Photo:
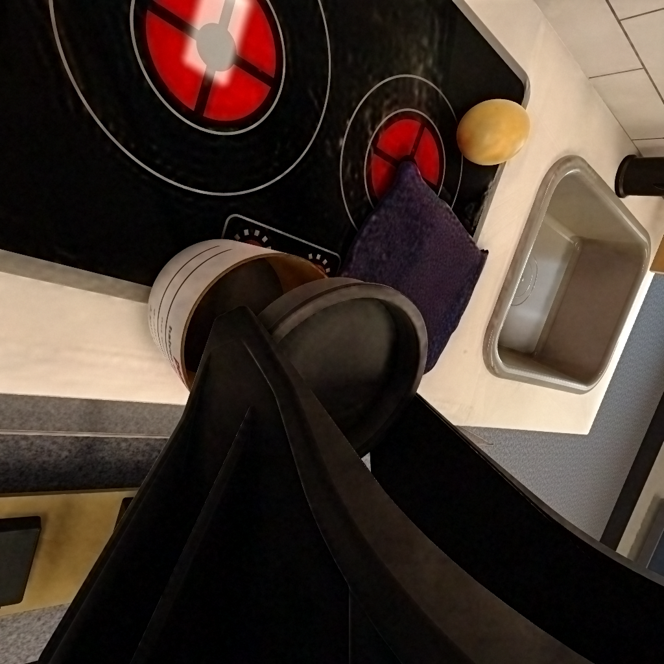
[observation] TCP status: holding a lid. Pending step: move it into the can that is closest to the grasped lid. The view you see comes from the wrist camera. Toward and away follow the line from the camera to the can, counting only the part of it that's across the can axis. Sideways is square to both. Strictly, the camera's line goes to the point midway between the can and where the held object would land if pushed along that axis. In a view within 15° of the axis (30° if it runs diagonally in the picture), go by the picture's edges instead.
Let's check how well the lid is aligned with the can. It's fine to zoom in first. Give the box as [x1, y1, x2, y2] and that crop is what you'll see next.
[110, 170, 420, 480]
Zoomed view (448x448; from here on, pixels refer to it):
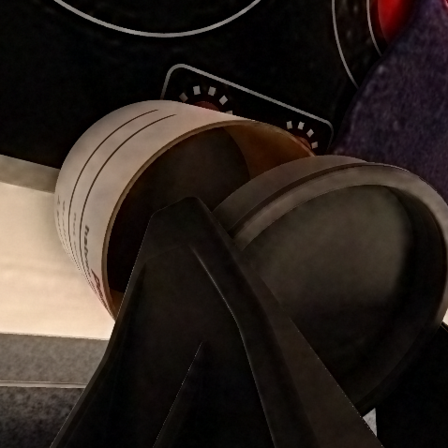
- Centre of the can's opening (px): (234, 250)
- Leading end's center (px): (300, 290)
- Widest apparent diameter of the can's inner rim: 254 px
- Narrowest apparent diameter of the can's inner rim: 213 px
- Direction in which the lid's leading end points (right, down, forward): [-0.53, -0.44, 0.72]
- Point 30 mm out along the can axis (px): (300, 294)
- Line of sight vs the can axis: 33°
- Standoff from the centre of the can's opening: 29.2 mm
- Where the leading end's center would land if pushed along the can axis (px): (235, 249)
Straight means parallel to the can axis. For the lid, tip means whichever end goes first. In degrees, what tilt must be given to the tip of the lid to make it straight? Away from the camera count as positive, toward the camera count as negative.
+5°
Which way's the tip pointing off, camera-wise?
Toward the camera.
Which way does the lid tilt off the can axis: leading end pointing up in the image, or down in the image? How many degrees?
9° up
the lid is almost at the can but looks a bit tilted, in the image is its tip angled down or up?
its tip is angled up.
